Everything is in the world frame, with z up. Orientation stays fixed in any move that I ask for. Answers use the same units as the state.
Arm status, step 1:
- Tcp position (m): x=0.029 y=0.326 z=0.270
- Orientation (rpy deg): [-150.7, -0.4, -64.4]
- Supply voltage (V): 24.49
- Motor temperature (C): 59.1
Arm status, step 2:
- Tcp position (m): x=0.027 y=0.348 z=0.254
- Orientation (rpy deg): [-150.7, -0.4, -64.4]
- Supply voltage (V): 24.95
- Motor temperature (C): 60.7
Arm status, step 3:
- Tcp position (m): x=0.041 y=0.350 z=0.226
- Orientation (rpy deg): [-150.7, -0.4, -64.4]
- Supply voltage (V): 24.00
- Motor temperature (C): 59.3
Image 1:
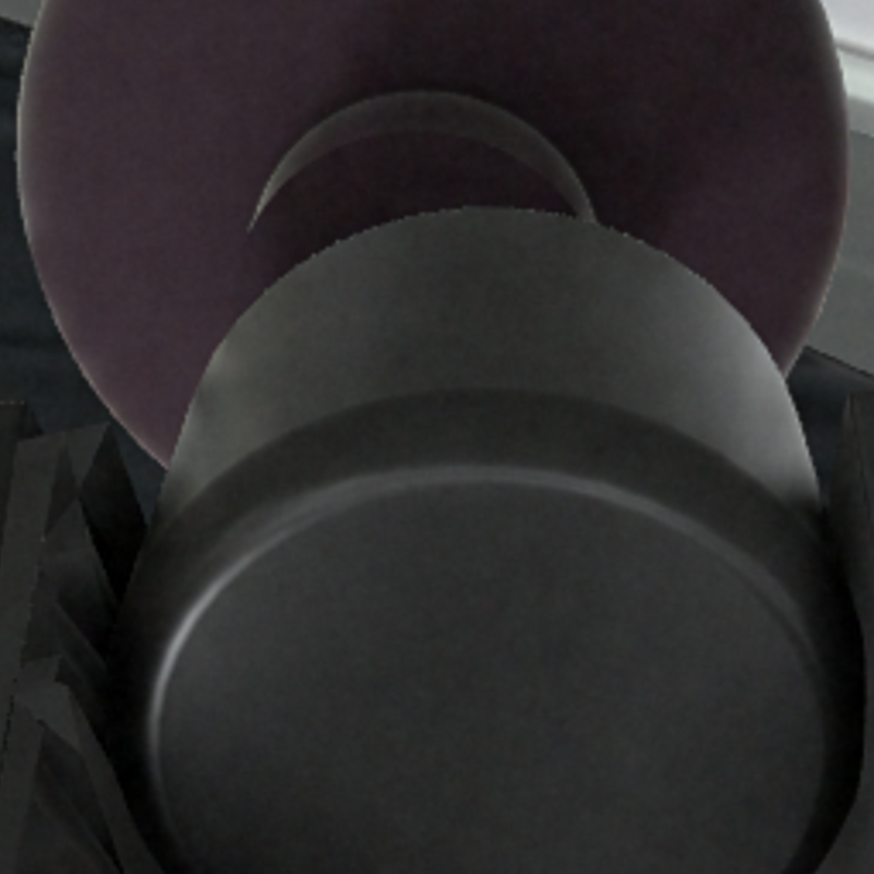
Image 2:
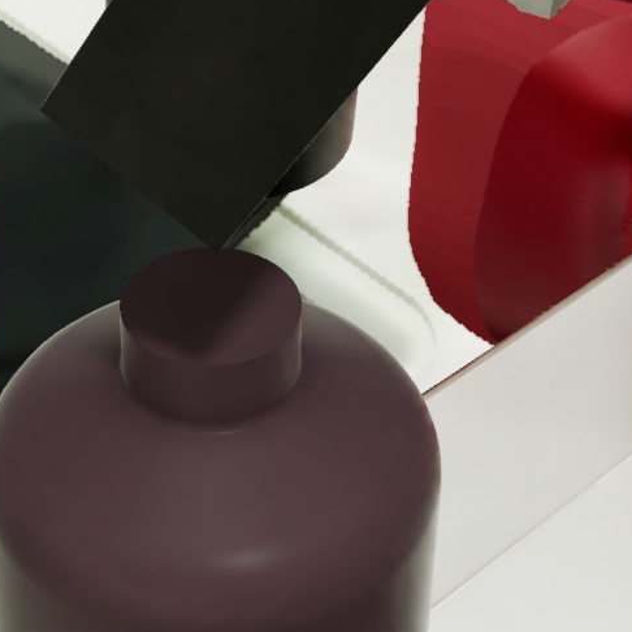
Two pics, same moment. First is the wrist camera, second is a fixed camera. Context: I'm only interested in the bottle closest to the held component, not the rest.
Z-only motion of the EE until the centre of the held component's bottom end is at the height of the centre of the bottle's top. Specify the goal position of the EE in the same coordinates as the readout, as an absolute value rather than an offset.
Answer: x=0.041 y=0.350 z=0.197
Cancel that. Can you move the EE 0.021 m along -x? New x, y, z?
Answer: x=0.020 y=0.350 z=0.226
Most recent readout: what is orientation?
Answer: [-150.7, -0.4, -64.4]
